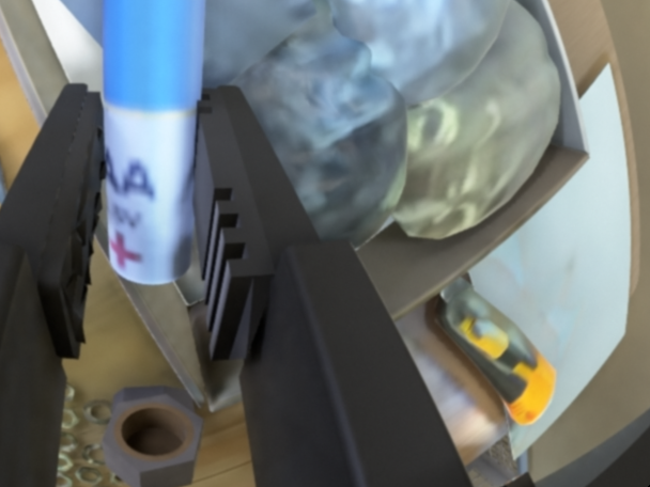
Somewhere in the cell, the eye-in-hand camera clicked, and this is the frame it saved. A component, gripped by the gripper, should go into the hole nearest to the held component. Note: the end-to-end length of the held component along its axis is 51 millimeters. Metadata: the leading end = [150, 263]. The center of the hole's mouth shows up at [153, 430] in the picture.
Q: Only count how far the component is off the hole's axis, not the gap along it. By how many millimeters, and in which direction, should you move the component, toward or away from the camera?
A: 2.3 mm away from the camera
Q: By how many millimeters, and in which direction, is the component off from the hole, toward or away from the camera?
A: 2.3 mm toward the camera
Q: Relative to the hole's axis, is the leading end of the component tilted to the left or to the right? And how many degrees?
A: 0.4° left
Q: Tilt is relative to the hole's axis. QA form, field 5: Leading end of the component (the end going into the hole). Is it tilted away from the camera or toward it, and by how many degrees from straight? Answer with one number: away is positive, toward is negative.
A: 3.2°
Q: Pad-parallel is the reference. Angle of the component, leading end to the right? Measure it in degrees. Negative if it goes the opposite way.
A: -0.1
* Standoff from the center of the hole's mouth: 63.0 mm
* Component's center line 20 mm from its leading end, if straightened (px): [150, 164]
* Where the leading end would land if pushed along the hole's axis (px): [152, 437]
